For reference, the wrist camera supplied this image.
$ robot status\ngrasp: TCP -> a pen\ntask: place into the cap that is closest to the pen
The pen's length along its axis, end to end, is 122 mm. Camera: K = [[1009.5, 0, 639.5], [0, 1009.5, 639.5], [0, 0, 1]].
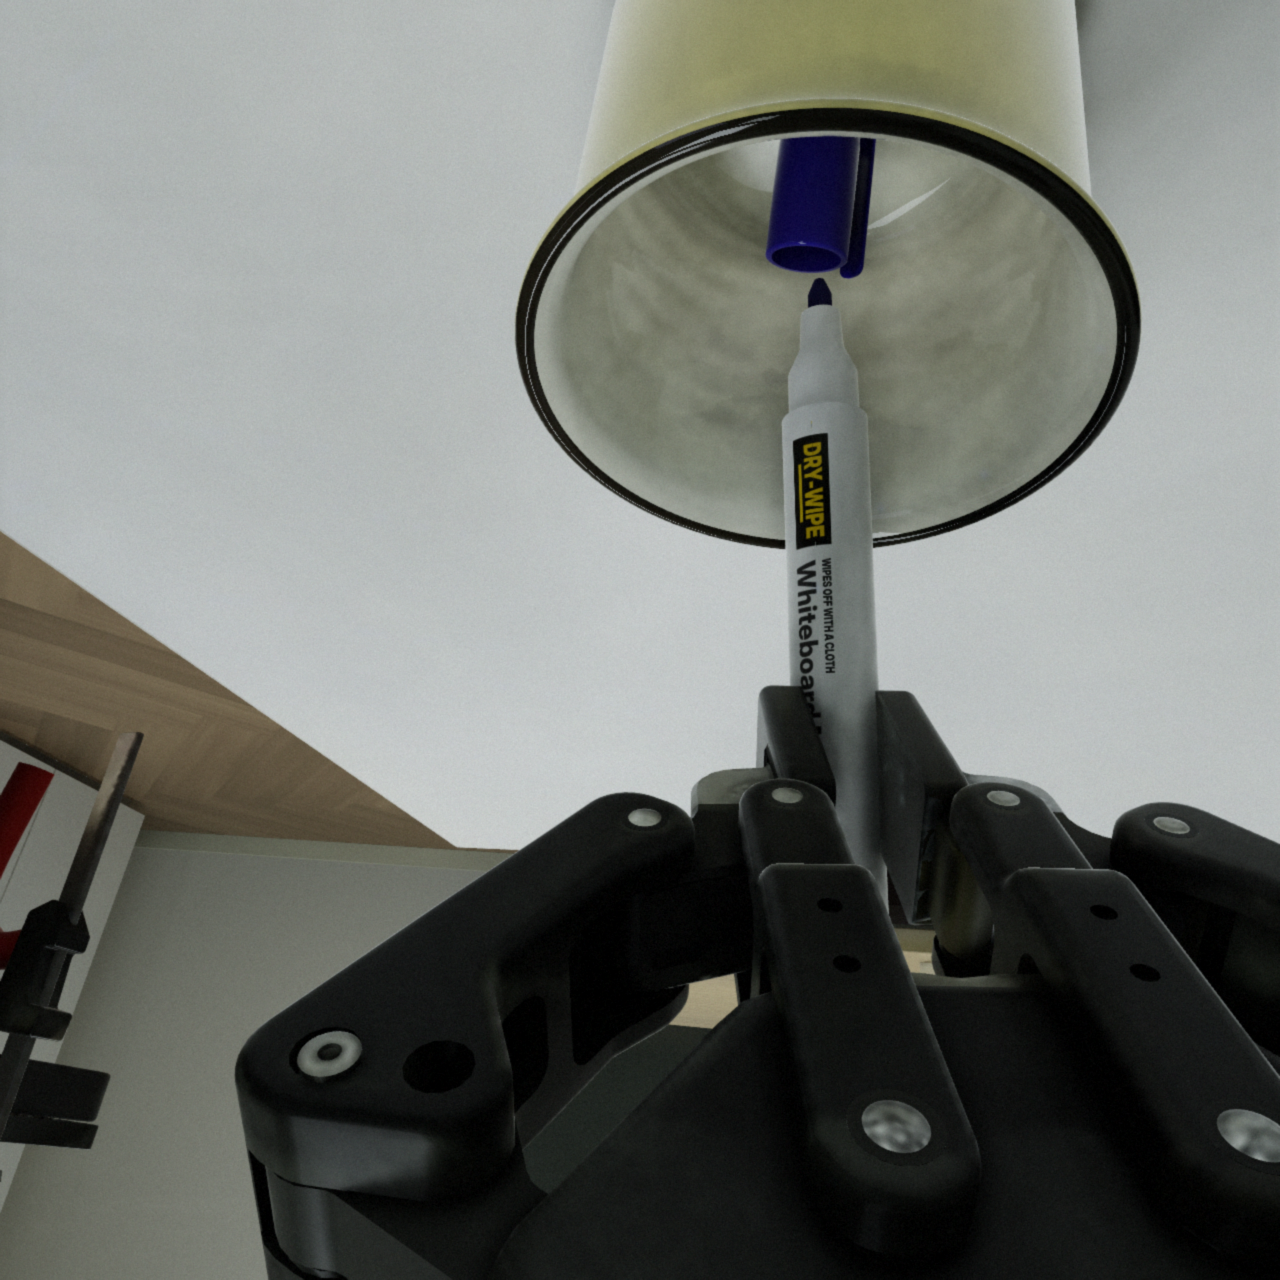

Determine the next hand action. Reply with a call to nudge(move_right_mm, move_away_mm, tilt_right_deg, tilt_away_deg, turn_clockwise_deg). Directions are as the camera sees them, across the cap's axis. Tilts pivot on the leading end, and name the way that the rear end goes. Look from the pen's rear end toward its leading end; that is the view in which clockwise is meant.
nudge(-2.9, 5.0, -8, 13, 0)

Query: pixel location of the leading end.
(819, 278)

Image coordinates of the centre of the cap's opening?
(806, 258)

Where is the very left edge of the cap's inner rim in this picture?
(771, 256)

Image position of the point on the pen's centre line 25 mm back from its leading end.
(823, 402)

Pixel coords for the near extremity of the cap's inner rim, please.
(807, 246)

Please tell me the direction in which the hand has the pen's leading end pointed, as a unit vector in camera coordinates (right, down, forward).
[0.01, -0.98, 0.22]

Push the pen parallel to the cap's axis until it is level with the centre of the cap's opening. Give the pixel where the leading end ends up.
(822, 250)

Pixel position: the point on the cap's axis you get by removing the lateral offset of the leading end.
(802, 286)

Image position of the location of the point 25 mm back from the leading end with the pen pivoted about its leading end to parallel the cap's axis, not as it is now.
(803, 412)
